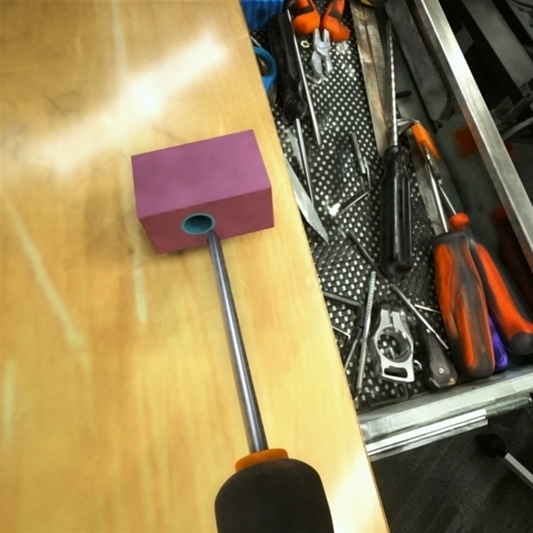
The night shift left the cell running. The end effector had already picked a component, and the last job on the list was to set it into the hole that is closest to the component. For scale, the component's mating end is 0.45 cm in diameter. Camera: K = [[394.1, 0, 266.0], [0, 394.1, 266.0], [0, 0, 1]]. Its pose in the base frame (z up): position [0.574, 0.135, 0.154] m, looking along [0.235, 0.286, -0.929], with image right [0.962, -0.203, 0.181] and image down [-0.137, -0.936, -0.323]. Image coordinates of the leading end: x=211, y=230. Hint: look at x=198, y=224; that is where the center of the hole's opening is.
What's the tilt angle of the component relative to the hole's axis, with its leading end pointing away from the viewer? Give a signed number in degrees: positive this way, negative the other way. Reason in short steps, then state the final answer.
If it were straight, the component would be seen about 54° from end-on
It's seen about 47° from end-on
Its rear end leans 54 - 47 = 7° toward the viewer, so its leading end points away from the viewer
So: 7
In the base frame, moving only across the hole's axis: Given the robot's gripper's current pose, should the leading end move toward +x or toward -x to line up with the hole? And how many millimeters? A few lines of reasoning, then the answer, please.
Move to the right ≈ -3.7 mm, along [0.99, 0.03, 0.12]
Move away from the viewer ≈ 3.6 mm, along [0.12, -0.22, -0.97]
x: -3.7 × 0.99 + 3.6 × 0.12 = -3.2 mm
So: 3.2 mm -x
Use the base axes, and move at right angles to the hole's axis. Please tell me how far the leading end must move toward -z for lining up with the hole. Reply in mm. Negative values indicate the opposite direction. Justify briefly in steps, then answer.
Move to the right ≈ -3.7 mm, along [0.99, 0.03, 0.12]
Move away from the viewer ≈ 3.6 mm, along [0.12, -0.22, -0.97]
z: -3.7 × 0.12 + 3.6 × -0.97 = -3.9 mm
So: 3.9
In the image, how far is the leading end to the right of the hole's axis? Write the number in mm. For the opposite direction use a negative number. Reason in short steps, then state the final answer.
Leading end at x=211, y=230, hole at x=198, y=224
Gap along the axis ≈ 6.2 mm
Pushed straight in, it lands at x=208, y=215
Its miss has a component of 11.1 px to the right
Scale that way ≈ 3.01 px/mm
Offset = 11.1 / 3.01 = 3.7 mm
So: 3.7
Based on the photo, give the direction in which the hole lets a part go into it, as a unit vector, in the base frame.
[0.00, 0.98, -0.22]
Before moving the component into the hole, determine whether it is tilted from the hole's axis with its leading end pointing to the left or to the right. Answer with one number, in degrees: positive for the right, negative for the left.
0
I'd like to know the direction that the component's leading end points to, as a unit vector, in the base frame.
[0.02, 0.94, -0.33]
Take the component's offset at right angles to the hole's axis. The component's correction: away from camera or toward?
Away from the camera.
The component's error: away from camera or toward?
Toward the camera.
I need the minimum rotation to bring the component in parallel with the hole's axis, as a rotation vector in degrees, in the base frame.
[7, 0, 1]
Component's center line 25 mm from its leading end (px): x=224, y=293
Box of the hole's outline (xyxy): [184, 215, 212, 232]
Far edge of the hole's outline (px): x=200, y=232
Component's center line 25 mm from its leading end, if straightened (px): x=225, y=298
